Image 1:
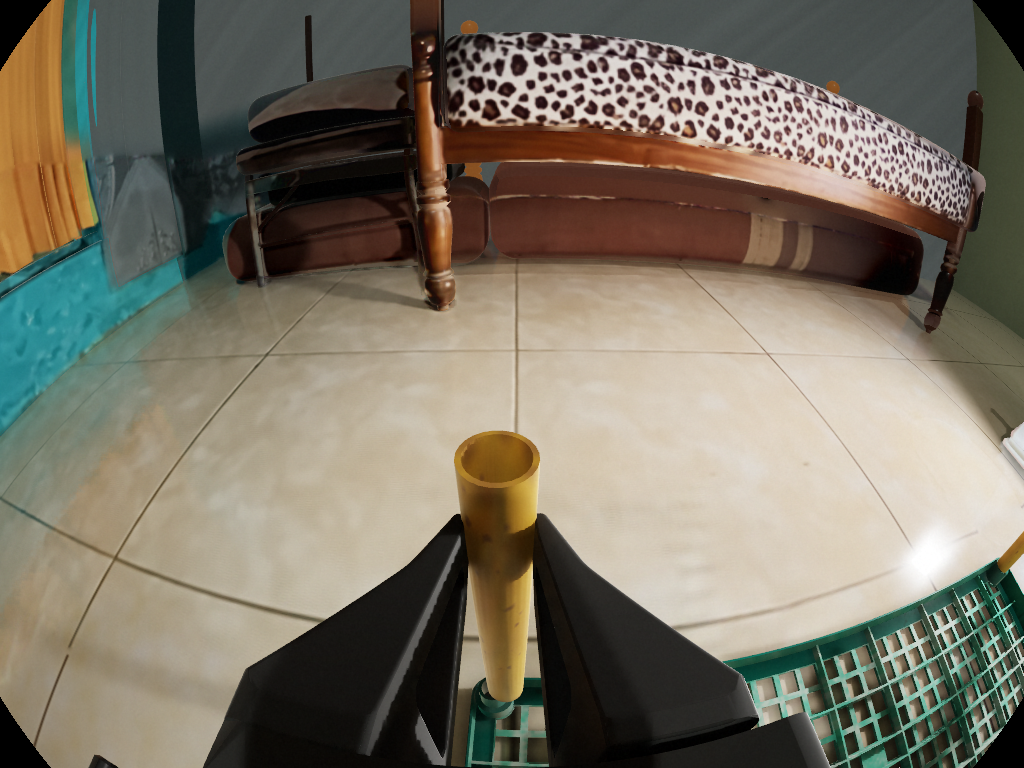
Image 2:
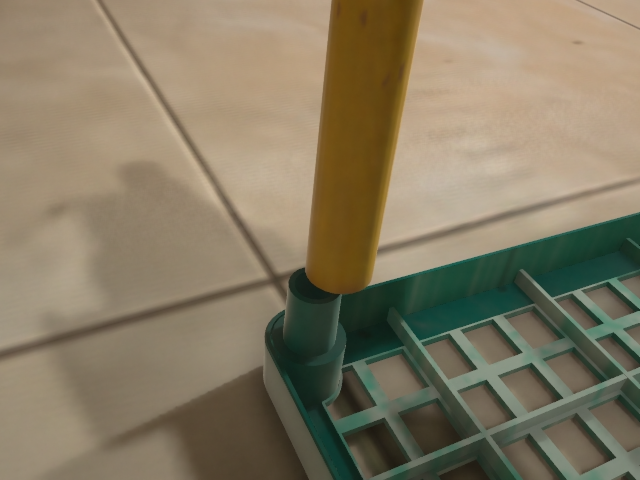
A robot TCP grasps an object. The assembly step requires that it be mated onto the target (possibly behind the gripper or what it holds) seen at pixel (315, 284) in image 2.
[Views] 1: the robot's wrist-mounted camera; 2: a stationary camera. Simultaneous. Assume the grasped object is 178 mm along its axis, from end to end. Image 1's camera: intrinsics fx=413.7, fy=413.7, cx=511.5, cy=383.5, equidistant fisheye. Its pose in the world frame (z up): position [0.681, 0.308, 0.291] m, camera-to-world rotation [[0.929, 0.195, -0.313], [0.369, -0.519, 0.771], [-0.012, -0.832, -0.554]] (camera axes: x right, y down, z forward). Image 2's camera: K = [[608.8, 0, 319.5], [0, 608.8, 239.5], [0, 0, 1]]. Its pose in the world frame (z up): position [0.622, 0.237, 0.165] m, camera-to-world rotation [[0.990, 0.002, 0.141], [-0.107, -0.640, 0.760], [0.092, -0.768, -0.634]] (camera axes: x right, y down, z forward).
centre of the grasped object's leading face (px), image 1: x=505, y=686
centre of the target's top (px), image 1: x=492, y=687
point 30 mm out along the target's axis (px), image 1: x=489, y=674
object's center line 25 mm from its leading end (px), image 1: x=504, y=673
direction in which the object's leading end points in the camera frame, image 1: [0.00, 0.85, 0.53]
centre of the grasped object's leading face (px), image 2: x=338, y=271
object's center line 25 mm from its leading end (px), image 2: x=349, y=199
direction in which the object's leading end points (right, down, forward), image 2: [-0.09, 0.79, 0.61]
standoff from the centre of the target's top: 2 mm
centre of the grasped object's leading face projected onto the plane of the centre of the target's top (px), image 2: x=337, y=277
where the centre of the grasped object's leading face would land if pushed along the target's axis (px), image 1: x=505, y=687
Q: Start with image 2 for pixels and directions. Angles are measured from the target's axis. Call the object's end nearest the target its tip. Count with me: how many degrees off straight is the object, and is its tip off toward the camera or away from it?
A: 2 degrees, toward the camera.
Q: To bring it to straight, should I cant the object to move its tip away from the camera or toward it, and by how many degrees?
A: Tip away from the camera, 2°
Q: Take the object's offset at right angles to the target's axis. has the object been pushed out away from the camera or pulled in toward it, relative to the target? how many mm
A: pushed out away from the camera, 4 mm
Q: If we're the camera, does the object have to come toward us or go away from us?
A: toward us
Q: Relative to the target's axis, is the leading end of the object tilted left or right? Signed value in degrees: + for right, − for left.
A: 0
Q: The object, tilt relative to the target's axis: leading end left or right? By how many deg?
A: 0 degrees
